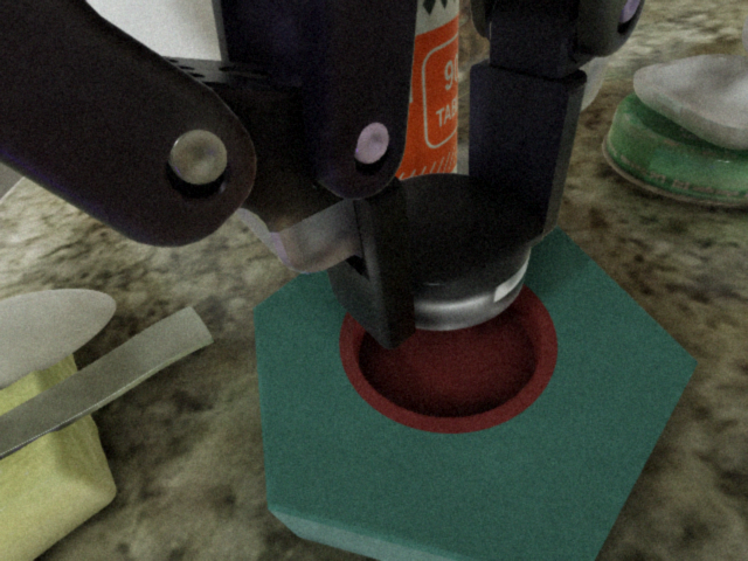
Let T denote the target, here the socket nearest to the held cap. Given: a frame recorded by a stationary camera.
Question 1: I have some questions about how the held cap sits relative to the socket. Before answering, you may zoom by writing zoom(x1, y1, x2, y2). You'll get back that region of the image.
zoom(210, 140, 550, 480)
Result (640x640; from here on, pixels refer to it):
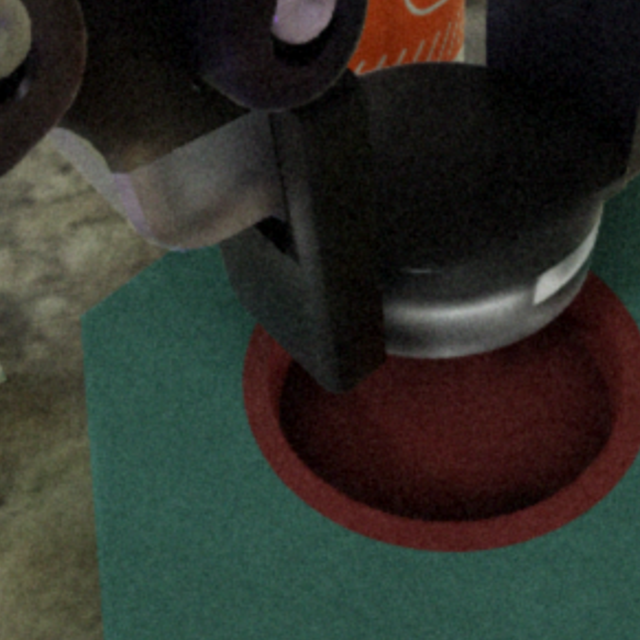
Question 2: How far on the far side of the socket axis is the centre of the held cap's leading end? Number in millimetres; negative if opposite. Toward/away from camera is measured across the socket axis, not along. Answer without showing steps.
14.8
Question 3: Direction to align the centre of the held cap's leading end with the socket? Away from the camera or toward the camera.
Toward
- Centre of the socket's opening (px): (438, 356)
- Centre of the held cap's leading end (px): (429, 235)
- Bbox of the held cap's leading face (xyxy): [277, 141, 591, 360]
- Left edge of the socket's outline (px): (269, 357)
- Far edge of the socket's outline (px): (434, 236)
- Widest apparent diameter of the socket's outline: 356 px
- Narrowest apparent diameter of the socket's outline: 283 px
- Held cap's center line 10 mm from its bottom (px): (428, 177)
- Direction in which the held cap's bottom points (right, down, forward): [0.12, 0.69, 0.72]
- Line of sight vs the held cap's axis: 45°
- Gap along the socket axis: 6.4 mm
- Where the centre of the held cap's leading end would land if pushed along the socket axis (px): (430, 269)
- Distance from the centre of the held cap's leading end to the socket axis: 14.8 mm
